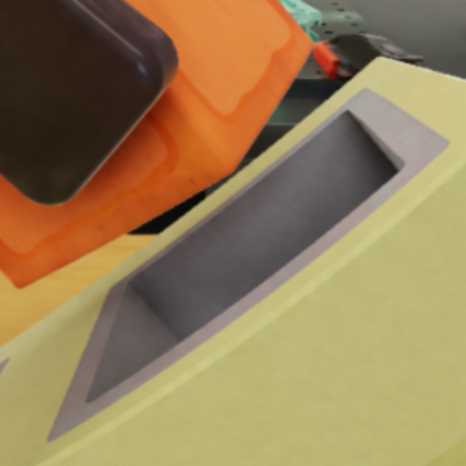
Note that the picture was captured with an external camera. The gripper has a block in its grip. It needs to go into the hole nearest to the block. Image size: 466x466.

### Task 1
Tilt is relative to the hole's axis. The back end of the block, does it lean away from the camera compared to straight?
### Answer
No
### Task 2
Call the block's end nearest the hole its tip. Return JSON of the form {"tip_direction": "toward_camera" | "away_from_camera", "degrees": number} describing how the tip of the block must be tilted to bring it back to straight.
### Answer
{"tip_direction": "toward_camera", "degrees": 2.6}
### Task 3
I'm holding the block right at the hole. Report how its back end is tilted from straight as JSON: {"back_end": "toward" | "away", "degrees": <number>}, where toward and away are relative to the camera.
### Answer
{"back_end": "toward", "degrees": 2.6}
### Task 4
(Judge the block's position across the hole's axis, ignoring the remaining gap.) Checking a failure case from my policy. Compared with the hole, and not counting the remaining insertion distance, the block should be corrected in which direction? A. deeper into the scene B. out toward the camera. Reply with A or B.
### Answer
B
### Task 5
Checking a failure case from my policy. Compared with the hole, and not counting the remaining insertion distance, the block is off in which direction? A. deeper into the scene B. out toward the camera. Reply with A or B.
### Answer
A
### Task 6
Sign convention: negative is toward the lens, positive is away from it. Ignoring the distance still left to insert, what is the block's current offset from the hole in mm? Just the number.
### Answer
7
